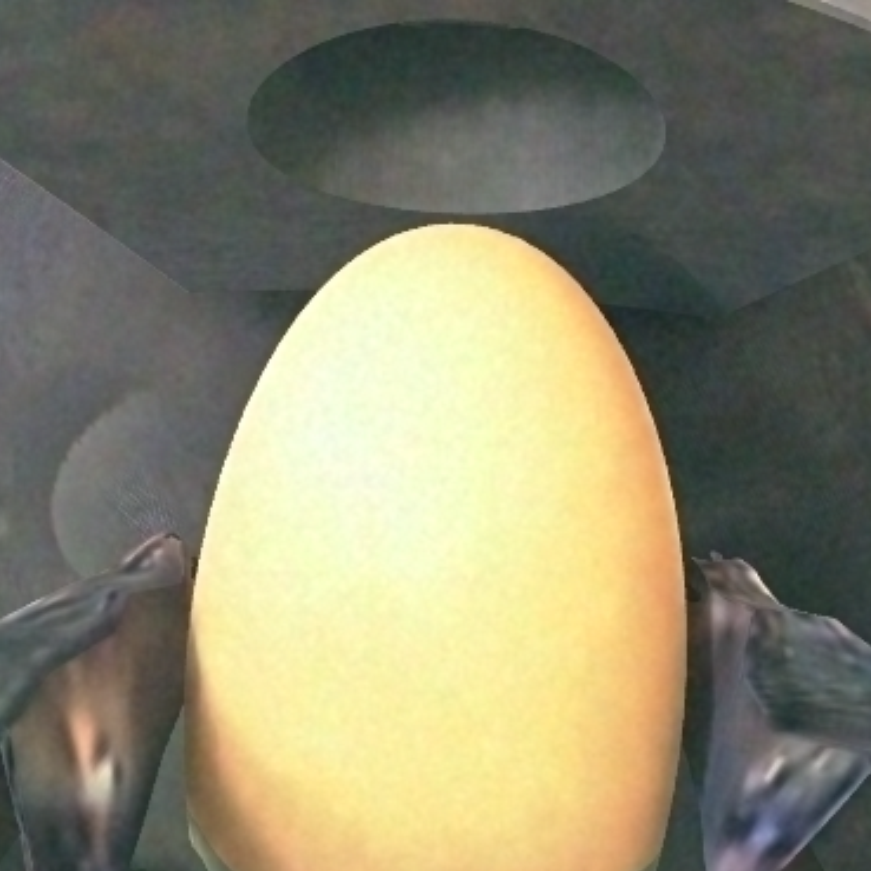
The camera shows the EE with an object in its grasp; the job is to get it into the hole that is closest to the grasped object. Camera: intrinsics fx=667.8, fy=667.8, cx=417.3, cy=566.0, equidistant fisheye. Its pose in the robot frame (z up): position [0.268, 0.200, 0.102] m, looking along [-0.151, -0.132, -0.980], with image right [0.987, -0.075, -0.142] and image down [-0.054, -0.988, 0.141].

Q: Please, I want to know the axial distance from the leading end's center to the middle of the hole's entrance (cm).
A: 1.5

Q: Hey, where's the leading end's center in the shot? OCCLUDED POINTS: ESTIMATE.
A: (461, 231)

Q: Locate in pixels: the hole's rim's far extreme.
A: (454, 213)

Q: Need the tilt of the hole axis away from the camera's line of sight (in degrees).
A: 62

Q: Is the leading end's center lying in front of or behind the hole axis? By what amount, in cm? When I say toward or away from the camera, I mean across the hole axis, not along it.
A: 1.1 cm in front

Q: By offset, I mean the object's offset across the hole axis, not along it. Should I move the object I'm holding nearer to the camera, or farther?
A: I should move it farther.

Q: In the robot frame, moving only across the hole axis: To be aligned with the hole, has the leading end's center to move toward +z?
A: no

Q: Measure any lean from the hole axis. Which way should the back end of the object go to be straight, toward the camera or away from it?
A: Toward the camera, by 2°.

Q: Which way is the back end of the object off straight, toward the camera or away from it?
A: Away from the camera, by 2°.

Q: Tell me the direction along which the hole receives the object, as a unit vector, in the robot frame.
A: [0.11, 0.99, 0.00]

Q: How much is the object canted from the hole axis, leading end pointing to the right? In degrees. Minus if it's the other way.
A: 1

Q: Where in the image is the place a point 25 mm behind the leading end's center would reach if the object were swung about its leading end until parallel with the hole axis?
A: (450, 535)

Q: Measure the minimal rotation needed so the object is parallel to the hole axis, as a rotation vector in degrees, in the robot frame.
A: [-2, 0, 1]

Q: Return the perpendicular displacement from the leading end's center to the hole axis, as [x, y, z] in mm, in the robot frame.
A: [-1.8, 0.2, -10.9]

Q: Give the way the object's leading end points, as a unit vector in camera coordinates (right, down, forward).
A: [0.05, -0.98, -0.18]

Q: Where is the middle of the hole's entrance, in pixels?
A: (455, 140)

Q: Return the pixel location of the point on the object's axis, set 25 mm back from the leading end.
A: (444, 534)

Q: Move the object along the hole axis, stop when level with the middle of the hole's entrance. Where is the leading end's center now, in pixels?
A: (465, 86)

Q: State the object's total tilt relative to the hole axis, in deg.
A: 2
